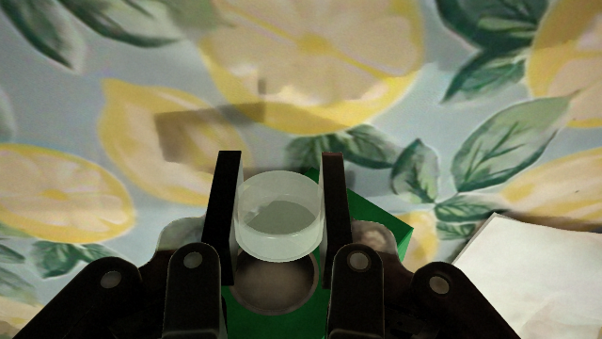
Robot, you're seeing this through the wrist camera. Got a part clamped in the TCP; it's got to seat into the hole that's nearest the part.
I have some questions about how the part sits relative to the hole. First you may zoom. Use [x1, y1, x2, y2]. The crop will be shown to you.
[170, 89, 420, 339]
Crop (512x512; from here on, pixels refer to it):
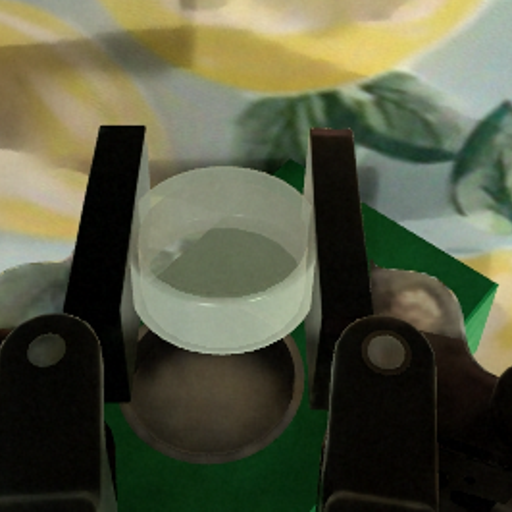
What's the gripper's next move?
Tilt the part's rear end 7 degrees toward the camera, pivoting on its leading end. Shift the part 2.6 mm left and 6.5 mm away from the camera. Then guide it straight in.
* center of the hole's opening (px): (210, 375)
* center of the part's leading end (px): (223, 284)
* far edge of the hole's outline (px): (208, 304)
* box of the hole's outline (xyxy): [125, 304, 295, 455]
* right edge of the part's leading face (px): (316, 281)
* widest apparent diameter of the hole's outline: 170 px
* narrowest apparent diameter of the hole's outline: 149 px
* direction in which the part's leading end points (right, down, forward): [-0.02, 0.77, 0.64]
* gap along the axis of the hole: 36.6 mm
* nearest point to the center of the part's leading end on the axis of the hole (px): (205, 250)
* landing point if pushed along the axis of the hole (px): (226, 406)
